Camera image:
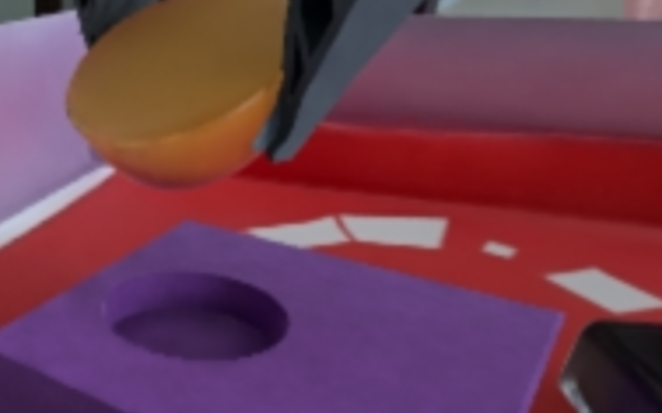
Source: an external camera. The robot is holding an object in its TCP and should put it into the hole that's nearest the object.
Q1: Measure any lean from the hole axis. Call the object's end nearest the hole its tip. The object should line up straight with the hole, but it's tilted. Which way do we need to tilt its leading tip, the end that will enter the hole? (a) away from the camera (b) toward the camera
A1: b

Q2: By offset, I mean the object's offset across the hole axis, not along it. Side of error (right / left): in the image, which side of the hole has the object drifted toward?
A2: Left

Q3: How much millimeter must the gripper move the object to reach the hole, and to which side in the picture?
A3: 3.2 mm to the right

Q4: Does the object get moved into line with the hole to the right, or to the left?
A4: right

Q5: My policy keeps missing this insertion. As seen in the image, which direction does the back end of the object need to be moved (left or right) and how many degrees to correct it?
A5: Right, 17 degrees

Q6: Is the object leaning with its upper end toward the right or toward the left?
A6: Its upper end is leaning toward the left.

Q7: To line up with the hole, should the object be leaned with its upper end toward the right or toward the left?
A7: Its upper end should be leaned toward the right.
